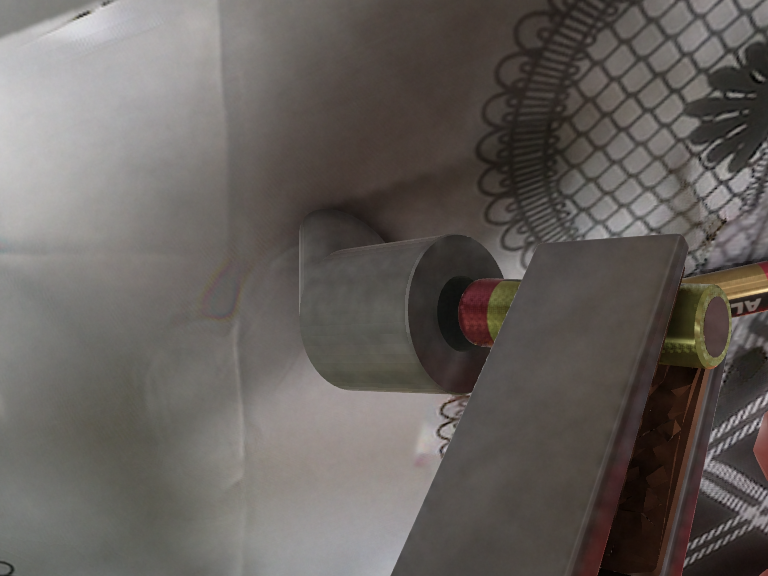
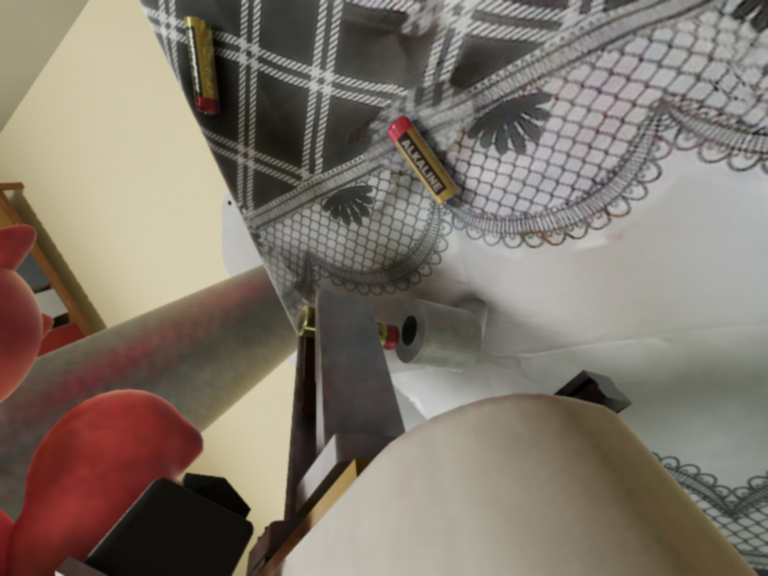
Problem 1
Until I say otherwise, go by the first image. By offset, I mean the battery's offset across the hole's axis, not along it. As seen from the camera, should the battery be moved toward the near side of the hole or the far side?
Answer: far
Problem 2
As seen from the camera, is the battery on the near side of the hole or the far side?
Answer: near
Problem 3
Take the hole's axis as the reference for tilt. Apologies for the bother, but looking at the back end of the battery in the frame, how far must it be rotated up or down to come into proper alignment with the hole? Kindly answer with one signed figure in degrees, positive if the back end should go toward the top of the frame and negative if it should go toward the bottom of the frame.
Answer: +5°
